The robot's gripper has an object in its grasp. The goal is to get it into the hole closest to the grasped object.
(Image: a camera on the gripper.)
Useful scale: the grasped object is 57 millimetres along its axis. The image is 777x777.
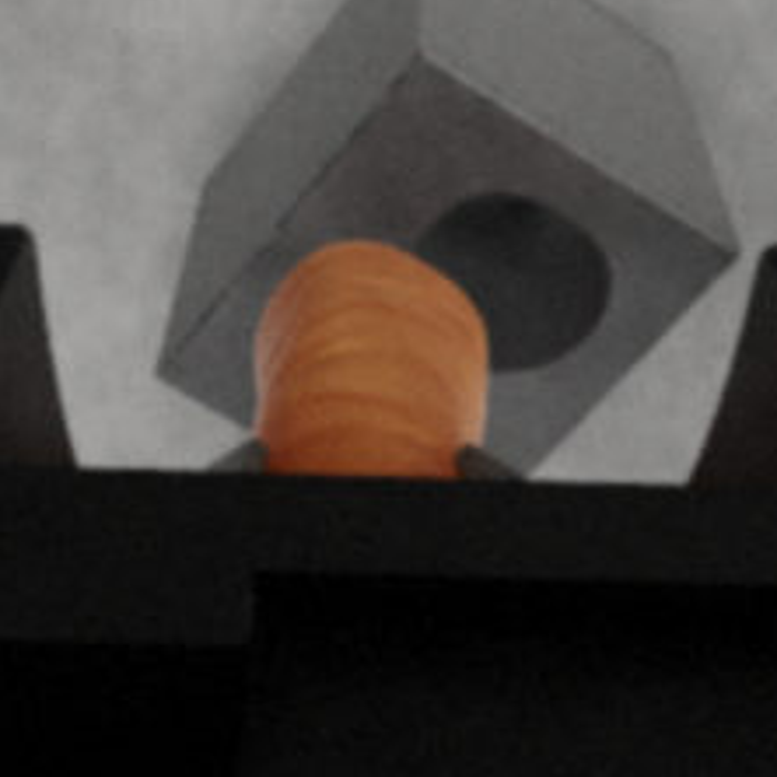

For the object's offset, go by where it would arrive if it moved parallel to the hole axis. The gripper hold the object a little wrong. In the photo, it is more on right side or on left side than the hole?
Left side
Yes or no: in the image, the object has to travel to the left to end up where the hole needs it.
No
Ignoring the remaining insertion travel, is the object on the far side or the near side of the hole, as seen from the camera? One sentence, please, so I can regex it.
It is on the near side.
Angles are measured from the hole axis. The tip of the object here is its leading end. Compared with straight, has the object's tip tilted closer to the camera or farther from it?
Farther from the camera.
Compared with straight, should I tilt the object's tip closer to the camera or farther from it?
Closer to the camera.
